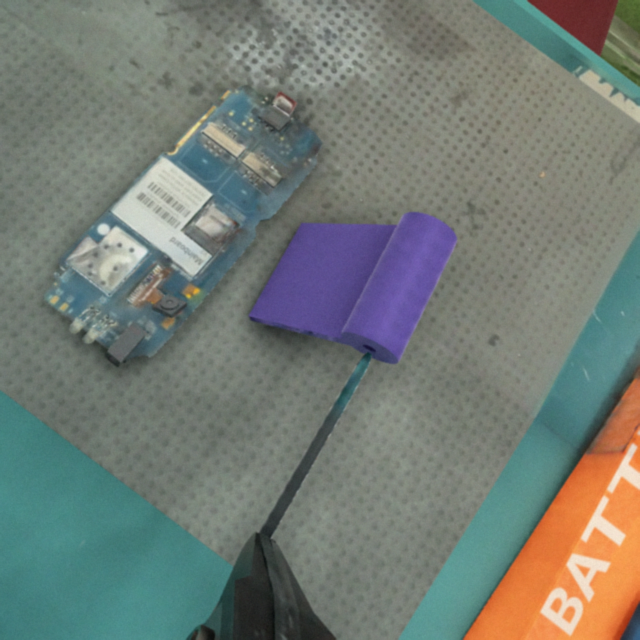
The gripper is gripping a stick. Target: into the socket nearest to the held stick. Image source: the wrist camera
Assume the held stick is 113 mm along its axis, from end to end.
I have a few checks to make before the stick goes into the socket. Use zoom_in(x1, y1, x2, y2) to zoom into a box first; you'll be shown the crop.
zoom_in(290, 340, 430, 480)
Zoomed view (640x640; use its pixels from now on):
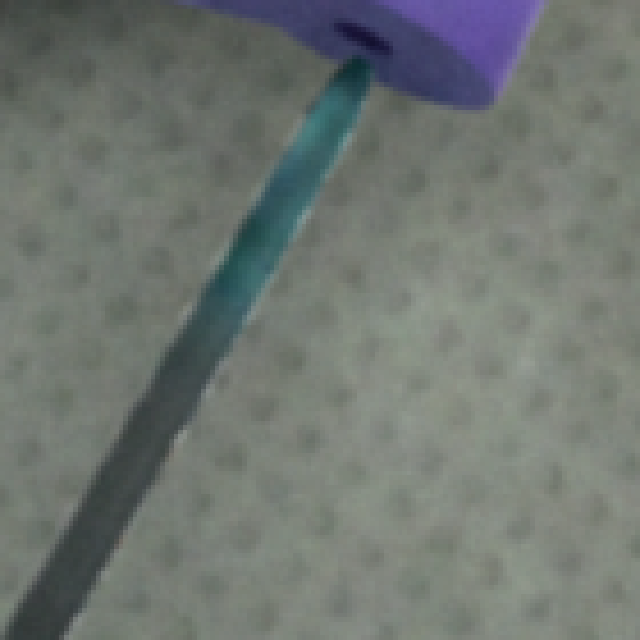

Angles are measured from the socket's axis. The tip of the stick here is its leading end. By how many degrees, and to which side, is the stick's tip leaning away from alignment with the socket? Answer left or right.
3.1 degrees, right

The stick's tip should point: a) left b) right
a

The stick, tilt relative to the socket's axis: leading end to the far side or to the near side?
far side

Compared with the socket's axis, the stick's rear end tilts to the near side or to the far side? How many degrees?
near side, 4.5 degrees

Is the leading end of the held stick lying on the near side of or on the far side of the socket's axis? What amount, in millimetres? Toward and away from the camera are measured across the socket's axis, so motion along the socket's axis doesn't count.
far side, 3.8 mm

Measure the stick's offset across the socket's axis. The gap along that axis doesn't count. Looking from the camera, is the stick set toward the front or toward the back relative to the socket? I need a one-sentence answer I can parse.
It is set toward the back.

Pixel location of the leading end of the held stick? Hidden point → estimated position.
(362, 63)

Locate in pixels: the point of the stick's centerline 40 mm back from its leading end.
(61, 587)

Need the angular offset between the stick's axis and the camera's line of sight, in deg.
71.3 degrees

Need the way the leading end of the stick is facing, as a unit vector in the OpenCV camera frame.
[0.50, -0.80, 0.33]

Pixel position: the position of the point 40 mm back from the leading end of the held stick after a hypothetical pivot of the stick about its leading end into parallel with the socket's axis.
(89, 607)

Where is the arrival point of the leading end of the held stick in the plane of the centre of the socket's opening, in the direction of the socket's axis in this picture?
(366, 55)
